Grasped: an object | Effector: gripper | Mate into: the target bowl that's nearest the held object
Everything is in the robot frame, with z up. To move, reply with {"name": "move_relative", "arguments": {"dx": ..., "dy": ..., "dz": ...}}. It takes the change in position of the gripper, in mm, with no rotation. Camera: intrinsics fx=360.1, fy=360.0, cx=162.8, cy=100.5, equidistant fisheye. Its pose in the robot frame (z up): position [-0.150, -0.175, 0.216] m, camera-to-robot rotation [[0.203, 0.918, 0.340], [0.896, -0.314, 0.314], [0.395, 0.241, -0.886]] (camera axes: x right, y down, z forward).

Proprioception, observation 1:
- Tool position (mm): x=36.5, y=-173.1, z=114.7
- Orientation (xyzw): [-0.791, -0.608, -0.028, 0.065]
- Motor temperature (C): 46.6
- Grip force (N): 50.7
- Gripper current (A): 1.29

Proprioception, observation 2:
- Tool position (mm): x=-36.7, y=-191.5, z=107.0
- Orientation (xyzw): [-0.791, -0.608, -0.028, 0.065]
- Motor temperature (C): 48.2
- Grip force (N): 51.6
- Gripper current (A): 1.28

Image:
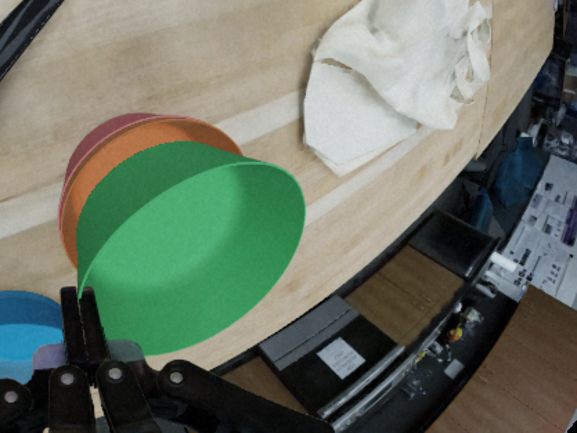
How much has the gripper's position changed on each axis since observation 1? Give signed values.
x=-73.2, y=-18.4, z=-7.7
